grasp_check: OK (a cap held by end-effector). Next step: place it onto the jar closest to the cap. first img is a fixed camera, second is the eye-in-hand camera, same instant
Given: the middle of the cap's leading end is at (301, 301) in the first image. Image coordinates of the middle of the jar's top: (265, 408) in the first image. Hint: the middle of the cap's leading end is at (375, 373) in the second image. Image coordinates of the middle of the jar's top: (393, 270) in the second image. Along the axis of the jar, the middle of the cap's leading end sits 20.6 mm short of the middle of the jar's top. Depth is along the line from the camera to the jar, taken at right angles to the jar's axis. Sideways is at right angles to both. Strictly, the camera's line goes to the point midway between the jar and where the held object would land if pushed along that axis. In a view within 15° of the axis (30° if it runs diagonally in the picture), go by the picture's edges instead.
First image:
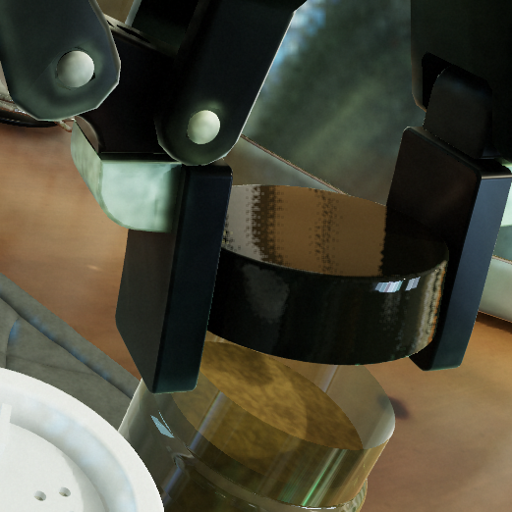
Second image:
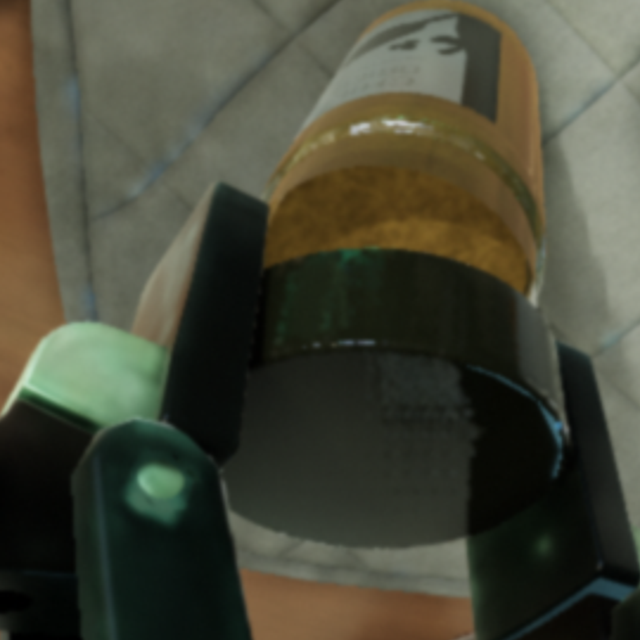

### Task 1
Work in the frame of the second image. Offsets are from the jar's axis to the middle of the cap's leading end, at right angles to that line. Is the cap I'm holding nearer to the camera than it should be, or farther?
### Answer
It's farther than it should be.
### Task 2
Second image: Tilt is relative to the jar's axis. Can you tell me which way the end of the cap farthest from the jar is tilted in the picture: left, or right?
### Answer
Right
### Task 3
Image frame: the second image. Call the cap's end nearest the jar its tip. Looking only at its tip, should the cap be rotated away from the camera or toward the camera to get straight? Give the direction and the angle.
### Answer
Away from the camera, 14°
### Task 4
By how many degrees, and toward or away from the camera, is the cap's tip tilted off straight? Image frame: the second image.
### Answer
14 degrees, toward the camera.
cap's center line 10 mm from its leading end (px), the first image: (309, 245)
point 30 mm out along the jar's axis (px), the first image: (340, 262)
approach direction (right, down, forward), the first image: [-0.38, 0.88, 0.28]
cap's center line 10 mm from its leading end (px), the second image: (373, 441)
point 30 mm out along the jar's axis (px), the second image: (357, 402)
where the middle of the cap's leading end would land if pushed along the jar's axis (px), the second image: (397, 287)
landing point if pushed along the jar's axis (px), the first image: (251, 399)
